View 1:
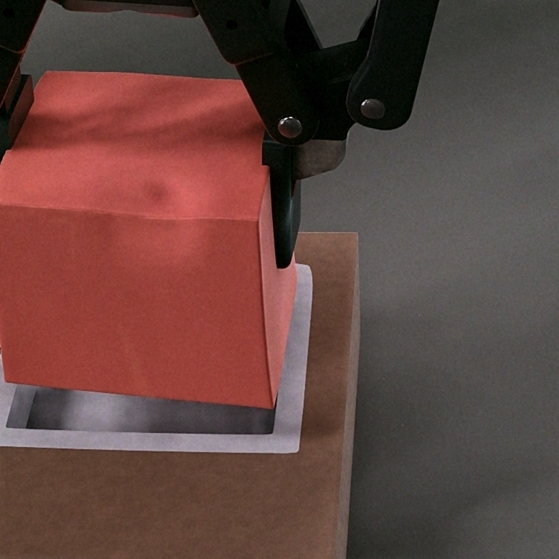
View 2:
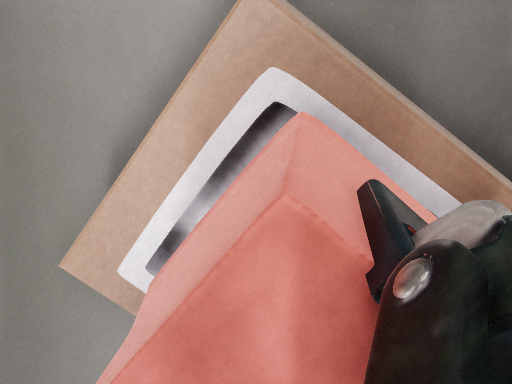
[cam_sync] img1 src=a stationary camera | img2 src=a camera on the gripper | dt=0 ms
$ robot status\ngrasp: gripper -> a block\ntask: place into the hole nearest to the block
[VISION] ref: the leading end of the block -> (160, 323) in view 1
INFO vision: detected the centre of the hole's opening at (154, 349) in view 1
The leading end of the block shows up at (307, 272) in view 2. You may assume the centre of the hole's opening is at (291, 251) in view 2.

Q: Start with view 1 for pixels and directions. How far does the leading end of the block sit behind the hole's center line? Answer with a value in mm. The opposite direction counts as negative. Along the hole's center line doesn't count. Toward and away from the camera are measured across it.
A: -4.2
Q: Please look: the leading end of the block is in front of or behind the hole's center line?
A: In front
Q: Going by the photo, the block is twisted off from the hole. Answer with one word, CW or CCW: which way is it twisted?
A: CW
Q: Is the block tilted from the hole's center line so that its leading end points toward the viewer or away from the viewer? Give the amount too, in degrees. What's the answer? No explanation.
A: Toward, 3°
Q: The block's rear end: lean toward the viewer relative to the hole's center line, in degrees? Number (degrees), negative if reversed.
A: -3
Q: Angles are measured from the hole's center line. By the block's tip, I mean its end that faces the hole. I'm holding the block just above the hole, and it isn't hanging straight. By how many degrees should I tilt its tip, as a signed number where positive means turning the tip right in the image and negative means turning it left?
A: 4°
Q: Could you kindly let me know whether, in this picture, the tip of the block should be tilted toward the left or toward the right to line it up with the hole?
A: The tip should be tilted toward the right.
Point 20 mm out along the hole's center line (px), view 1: (147, 288)
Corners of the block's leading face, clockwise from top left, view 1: (59, 245), (302, 265), (274, 412), (2, 388)
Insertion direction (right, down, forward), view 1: [0.05, 0.78, 0.62]
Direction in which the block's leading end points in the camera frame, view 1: [-0.01, 0.81, 0.58]
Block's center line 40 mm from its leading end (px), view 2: (304, 368)
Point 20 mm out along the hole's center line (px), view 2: (288, 290)
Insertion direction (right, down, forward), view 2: [0.10, -0.37, 0.92]
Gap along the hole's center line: 11.7 mm
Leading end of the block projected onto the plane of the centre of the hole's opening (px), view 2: (308, 251)
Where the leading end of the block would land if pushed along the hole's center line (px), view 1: (164, 358)
